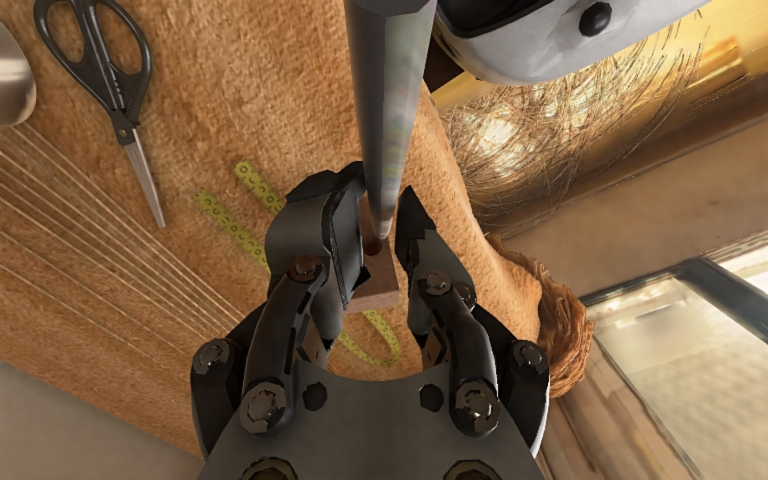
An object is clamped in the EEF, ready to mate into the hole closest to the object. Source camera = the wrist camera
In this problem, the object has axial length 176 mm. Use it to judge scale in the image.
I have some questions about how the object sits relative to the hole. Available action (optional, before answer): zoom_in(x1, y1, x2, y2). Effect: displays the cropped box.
zoom_in(330, 180, 430, 280)
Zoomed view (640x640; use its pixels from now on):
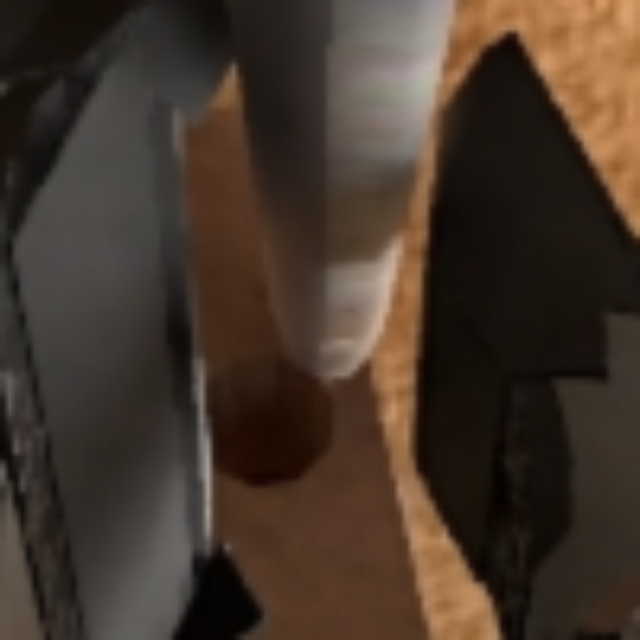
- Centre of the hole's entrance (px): (263, 418)
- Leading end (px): (328, 336)
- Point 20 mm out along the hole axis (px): (257, 338)
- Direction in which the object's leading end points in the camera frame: [-0.02, 0.13, 0.99]
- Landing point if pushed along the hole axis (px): (328, 351)
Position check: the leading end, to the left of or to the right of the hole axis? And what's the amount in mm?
7.7 mm right
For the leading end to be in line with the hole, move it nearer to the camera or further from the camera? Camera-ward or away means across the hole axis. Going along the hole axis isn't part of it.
Nearer
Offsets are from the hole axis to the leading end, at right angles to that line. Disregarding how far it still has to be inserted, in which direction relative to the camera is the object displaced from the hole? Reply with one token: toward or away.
away
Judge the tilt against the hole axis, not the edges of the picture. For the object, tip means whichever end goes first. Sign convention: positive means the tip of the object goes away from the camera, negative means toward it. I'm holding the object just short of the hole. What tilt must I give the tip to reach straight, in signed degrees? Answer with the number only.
-18
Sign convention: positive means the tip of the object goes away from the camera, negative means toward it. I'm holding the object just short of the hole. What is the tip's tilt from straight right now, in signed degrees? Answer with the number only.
18
